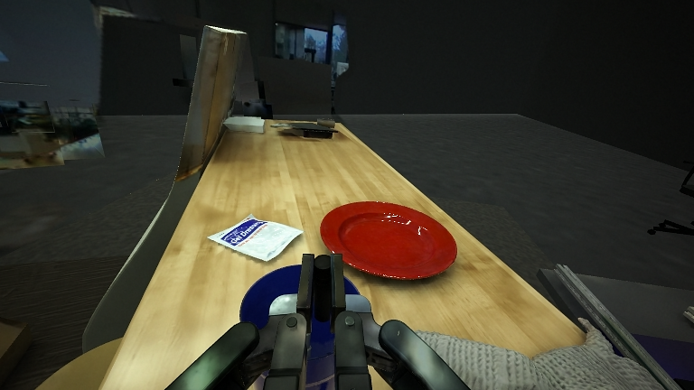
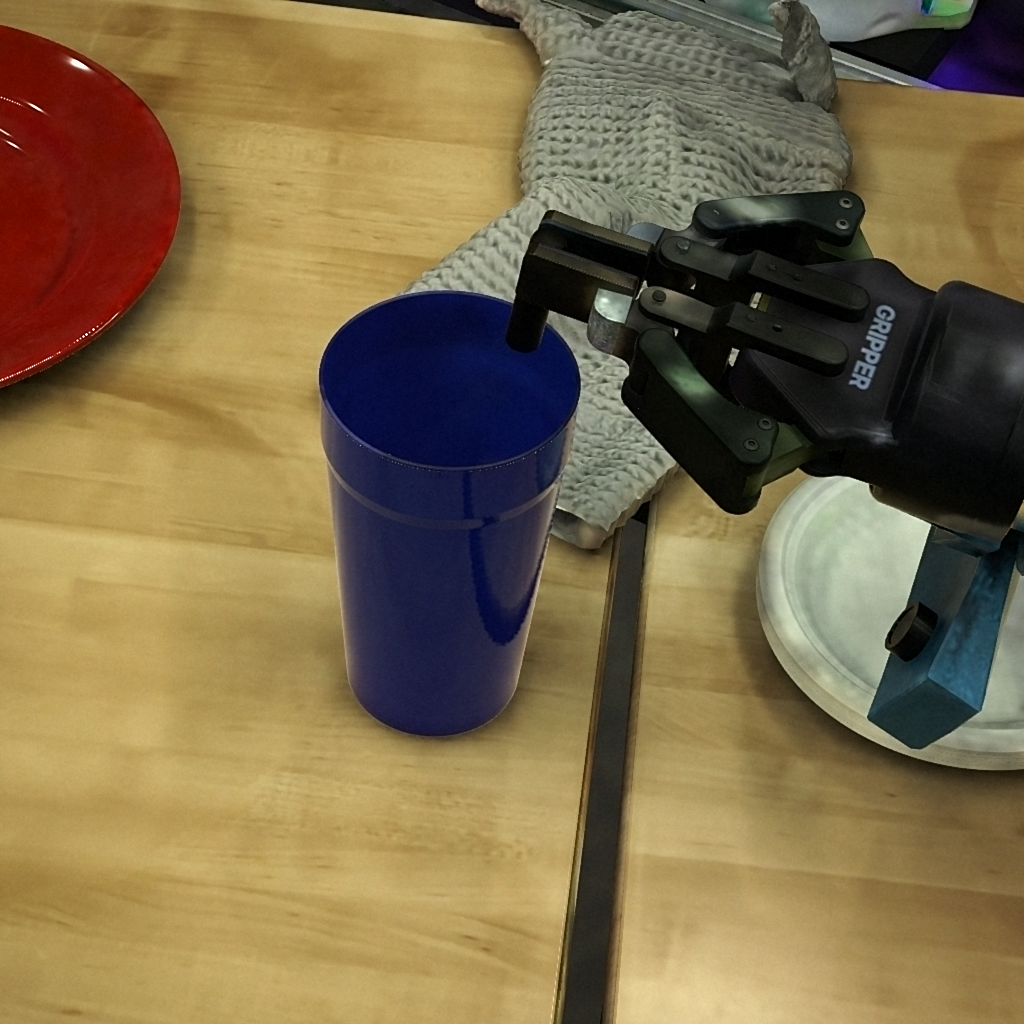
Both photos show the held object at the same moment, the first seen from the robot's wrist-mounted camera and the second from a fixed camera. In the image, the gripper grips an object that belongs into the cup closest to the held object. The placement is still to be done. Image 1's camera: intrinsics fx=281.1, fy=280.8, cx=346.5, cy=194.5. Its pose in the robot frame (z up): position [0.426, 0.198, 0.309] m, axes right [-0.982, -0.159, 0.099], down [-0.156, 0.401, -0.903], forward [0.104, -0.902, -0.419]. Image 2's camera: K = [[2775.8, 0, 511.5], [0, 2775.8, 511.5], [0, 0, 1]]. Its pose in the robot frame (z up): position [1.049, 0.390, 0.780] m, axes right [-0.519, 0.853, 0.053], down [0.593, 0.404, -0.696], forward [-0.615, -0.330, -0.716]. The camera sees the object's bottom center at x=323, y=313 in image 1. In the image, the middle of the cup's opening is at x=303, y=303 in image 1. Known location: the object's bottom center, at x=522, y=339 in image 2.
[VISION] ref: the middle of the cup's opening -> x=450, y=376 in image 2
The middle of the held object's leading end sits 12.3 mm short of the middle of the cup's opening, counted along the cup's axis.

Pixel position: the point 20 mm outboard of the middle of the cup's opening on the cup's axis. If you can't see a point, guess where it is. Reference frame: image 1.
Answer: x=304, y=281
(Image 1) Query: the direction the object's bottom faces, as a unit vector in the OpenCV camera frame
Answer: [-0.05, 0.83, 0.55]
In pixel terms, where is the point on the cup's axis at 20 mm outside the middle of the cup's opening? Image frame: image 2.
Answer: x=452, y=331
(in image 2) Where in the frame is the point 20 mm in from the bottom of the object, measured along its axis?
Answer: x=533, y=298
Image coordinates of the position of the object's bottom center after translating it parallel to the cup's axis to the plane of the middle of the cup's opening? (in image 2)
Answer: x=520, y=366
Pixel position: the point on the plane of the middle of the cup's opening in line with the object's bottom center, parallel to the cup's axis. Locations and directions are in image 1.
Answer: x=322, y=327
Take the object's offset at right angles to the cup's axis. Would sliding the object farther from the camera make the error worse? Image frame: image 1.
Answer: No
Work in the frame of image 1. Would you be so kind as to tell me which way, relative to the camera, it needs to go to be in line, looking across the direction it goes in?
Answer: Away from the camera
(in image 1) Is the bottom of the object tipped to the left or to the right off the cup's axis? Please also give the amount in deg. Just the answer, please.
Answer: 3.3° right
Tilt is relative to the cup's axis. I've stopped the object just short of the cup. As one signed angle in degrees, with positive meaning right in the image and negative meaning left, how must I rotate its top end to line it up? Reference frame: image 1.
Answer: 3.3°
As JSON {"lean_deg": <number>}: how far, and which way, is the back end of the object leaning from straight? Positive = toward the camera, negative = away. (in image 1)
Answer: {"lean_deg": 8.5}
